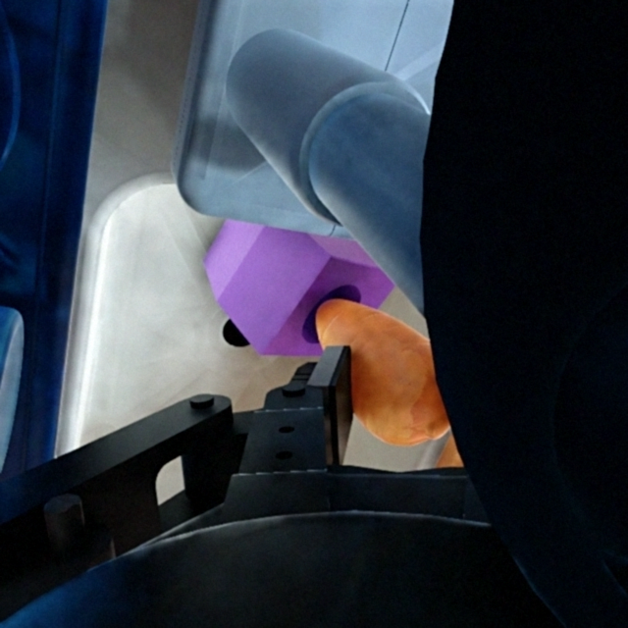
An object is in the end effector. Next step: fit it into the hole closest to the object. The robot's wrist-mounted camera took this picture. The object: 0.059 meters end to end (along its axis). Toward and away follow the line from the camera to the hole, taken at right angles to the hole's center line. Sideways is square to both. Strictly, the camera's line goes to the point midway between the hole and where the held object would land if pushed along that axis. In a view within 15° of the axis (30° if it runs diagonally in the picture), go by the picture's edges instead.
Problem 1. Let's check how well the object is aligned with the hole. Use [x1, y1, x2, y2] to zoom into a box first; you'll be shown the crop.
[160, 190, 490, 520]
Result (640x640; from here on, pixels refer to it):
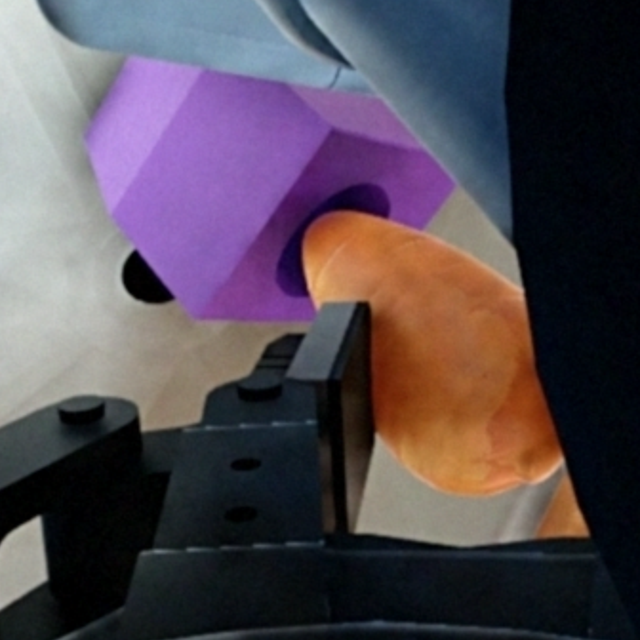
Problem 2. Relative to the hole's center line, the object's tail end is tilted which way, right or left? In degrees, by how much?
0 degrees
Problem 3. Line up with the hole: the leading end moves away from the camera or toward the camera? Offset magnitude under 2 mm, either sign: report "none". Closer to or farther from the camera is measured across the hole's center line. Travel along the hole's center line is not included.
away
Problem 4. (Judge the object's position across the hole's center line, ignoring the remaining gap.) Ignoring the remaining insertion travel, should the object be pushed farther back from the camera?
Yes.
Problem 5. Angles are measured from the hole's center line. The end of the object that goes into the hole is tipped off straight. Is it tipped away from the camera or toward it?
away
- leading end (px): (321, 224)
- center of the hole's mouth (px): (335, 241)
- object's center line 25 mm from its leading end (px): (407, 315)
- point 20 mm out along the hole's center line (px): (404, 316)
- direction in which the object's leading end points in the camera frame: [-0.53, -0.59, 0.61]
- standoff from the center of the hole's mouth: 1.7 mm
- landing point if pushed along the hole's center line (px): (315, 217)
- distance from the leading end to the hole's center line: 11.3 mm
